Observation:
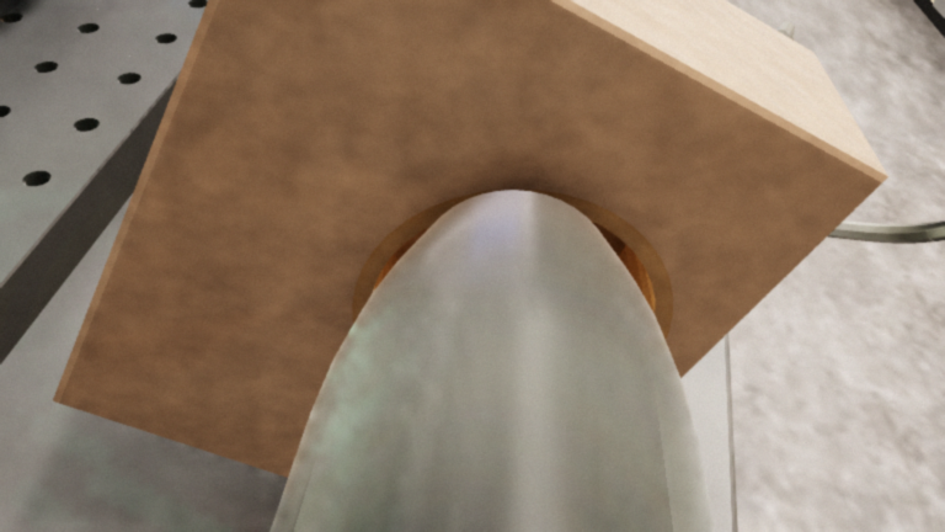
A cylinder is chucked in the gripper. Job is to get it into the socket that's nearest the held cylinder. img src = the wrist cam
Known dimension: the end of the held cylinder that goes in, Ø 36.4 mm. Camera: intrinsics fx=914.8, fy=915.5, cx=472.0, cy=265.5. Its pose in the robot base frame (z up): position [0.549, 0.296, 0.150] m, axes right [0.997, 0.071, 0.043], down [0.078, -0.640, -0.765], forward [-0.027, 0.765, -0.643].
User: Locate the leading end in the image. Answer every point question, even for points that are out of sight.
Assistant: (514, 268)

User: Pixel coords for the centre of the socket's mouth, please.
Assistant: (512, 320)

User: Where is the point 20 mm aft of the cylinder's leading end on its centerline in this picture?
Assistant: (507, 367)

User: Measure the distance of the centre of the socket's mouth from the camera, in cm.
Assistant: 13.5 cm

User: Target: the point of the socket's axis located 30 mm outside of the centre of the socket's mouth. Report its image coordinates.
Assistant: (518, 489)

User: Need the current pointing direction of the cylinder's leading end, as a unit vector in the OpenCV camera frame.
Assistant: [0.08, -0.55, 0.83]

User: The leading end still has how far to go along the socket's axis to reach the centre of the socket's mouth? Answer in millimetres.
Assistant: 6.6 mm

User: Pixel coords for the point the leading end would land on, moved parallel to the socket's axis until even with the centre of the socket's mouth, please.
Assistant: (513, 237)

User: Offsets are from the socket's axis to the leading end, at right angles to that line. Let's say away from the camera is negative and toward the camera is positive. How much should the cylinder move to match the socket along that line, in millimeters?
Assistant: -15.5 mm

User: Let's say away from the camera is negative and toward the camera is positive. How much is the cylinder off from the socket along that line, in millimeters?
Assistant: +15.5 mm

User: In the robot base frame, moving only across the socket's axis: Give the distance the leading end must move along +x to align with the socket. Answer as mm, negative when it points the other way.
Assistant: 0.9

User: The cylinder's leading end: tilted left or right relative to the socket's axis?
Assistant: Right

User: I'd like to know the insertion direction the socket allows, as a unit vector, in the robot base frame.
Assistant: [-0.06, 1.00, 0.00]

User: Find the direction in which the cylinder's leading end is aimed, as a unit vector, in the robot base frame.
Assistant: [0.01, 0.99, -0.11]

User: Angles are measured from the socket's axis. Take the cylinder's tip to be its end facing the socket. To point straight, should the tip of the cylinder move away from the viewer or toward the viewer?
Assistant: toward

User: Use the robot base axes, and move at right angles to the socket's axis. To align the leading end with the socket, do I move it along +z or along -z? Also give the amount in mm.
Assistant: 15.4 mm -z

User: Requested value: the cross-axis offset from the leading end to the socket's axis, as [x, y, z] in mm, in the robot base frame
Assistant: [0.9, 0.1, -15.4]
